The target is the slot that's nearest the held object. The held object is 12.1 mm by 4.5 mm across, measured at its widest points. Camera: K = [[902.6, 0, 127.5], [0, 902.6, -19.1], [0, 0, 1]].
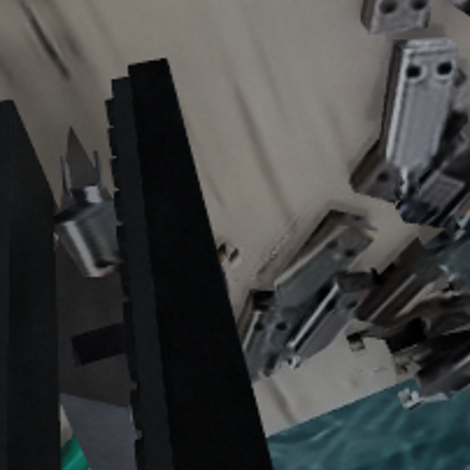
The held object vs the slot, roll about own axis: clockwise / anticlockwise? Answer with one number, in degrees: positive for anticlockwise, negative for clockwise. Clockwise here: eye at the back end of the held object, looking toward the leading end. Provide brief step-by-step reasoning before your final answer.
Across its leading end, its midline runs from [83, 263] to [162, 248]
Matched to the slot, that would run from [84, 268] to [161, 244]
So it's rolled about 6° clockwise
So: -6

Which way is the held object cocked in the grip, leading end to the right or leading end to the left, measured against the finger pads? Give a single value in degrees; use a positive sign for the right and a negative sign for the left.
-1

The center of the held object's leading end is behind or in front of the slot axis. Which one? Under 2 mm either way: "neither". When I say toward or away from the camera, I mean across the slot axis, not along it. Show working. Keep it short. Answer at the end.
Leading end at [122, 256], slot at [113, 339]
Gap along the axis ≈ 11.7 mm
Pushed straight in, it lands at [137, 302]
Its miss has a component of 25.8 px away from the viewer
Scale that way ≈ 5.63 px/mm
Offset = 25.8 / 5.63 = 4.6 mm
So: Behind

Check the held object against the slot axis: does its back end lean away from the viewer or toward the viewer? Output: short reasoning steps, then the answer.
If it were straight, the held object would be seen about 38° from end-on
It's seen about 18° from end-on
Its back end leans 38 - 18 = 20° toward the viewer, so its leading end points away from the viewer
So: Toward

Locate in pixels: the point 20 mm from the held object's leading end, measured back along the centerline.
[101, 212]

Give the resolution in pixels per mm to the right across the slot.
6.7

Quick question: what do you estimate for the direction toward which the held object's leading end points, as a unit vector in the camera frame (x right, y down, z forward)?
[0.14, 0.54, 0.83]
